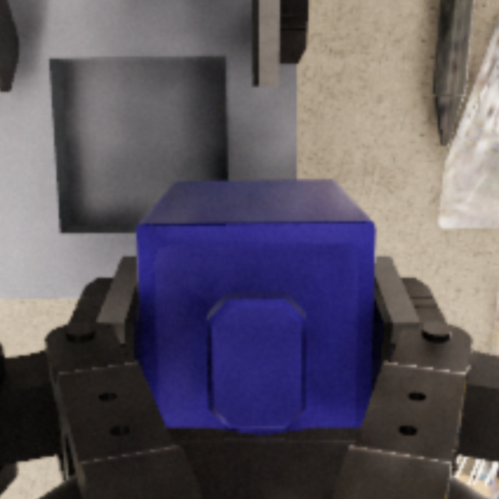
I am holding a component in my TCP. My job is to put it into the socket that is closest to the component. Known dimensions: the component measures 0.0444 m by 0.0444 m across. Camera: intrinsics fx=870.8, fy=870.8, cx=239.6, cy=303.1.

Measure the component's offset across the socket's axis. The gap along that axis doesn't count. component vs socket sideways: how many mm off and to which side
33 mm, right
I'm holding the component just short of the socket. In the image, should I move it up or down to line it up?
up
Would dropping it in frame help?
No
